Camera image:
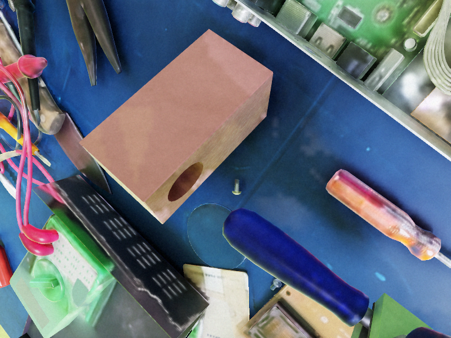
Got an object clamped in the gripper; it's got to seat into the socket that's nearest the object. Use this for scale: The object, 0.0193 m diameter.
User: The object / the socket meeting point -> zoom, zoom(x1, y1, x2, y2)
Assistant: zoom(130, 88, 380, 338)
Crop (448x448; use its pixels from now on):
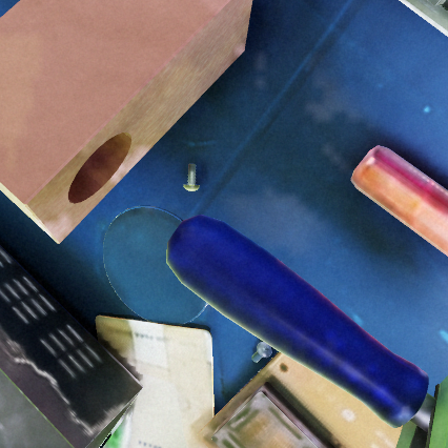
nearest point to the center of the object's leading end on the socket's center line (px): (175,232)
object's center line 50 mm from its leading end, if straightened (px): (336,370)
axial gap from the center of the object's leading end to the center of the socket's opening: 26.4 mm

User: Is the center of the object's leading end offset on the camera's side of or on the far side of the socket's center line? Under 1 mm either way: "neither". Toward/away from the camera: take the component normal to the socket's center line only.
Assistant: neither

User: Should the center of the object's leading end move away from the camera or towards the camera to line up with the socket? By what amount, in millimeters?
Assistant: away, 0.1 mm

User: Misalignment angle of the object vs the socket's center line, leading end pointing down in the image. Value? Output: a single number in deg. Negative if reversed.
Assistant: 5
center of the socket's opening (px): (100,168)
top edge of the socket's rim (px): (130,134)

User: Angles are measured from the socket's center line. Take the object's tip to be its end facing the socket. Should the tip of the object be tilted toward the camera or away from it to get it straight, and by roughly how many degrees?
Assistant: Away from the camera, 8°

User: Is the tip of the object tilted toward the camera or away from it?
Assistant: toward
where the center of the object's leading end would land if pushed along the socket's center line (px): (100,168)

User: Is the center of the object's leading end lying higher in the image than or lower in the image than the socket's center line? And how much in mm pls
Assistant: 0.0 mm
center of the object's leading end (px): (175,231)
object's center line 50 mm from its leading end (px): (341,351)
